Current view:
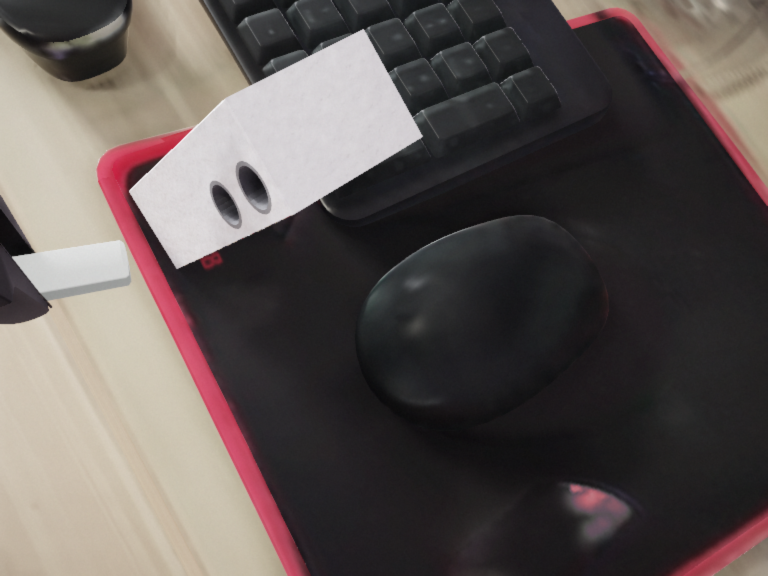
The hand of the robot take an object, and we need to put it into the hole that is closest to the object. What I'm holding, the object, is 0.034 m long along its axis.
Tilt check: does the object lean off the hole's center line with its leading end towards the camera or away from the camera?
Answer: Towards
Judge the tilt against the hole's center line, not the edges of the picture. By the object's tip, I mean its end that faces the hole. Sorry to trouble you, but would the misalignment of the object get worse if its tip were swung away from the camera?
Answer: No
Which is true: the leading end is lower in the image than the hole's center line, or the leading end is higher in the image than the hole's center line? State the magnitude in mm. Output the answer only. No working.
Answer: 0.7 mm lower
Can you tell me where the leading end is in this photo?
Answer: (130, 261)
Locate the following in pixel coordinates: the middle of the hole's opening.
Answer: (253, 188)
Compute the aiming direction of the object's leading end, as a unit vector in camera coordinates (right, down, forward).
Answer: [0.92, -0.19, 0.35]
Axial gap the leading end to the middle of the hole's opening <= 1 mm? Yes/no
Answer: No
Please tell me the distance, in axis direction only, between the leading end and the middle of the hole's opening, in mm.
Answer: 32.9
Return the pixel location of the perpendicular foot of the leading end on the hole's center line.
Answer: (128, 259)
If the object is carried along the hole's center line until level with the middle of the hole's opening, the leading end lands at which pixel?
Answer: (254, 190)
